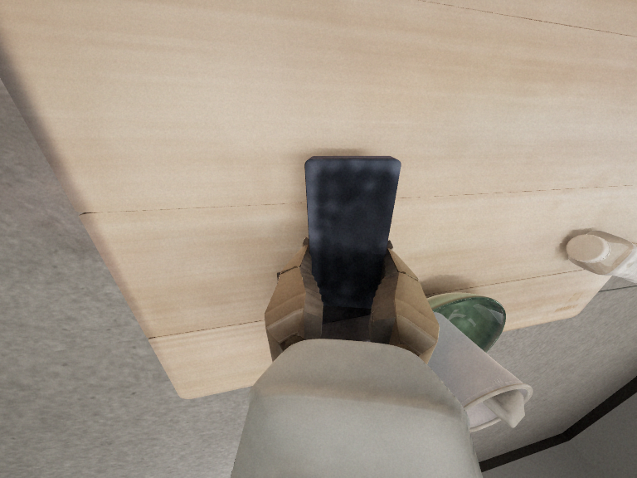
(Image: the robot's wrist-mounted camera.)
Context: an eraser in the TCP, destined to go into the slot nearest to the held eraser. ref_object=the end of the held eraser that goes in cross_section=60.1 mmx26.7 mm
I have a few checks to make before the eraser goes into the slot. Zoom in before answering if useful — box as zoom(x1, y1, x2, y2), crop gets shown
zoom(220, 100, 470, 350)
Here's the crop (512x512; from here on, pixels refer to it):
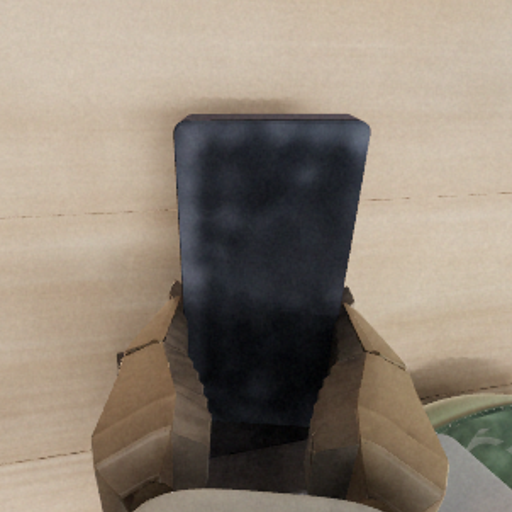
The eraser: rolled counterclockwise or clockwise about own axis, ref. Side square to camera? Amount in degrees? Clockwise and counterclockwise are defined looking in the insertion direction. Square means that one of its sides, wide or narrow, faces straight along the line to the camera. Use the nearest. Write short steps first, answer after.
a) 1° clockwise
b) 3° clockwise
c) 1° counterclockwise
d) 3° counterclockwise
Across its leading end, its midline runs from (194,401) to (313,408)
Square to the camera, that would run from (195,400) to (313,410)
So it's rolled about 3° counterclockwise
Answer: d
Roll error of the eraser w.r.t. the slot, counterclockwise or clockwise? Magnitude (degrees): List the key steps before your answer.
Across its leading end, its midline runs from (194,401) to (313,408)
Matched to the slot, that would run from (196,414) to (308,396)
So it's rolled about 18° clockwise
Answer: 18° clockwise
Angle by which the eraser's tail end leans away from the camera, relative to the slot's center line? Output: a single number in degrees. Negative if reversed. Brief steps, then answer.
Leading end at (253,405)
50 mm back along its center line: (258,312)
If it were straight, that would be at (259,317)
The difference has a component of 5.3 px farther from the camera
At about 1.32 px/mm, that's 5.3 / 1.32 = 4.0 mm
Its tail end leans asin(4.0 / 50) = 5° that way, so its leading end points closer to the camera
Answer: 5
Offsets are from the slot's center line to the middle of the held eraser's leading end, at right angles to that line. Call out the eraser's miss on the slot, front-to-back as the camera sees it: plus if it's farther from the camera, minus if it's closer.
+7.8 mm
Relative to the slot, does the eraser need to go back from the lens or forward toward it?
Forward toward the lens, 7.8 mm.
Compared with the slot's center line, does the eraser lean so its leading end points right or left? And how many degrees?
1° right
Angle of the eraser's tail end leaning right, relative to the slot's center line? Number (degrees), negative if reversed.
-1
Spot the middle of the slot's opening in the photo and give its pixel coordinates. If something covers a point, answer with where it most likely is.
(252,423)
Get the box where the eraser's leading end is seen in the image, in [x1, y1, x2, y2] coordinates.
[191, 384, 317, 428]
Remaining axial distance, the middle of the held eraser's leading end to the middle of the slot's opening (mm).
4.2 mm
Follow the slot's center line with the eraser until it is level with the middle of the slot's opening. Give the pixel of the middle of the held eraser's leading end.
(252,411)
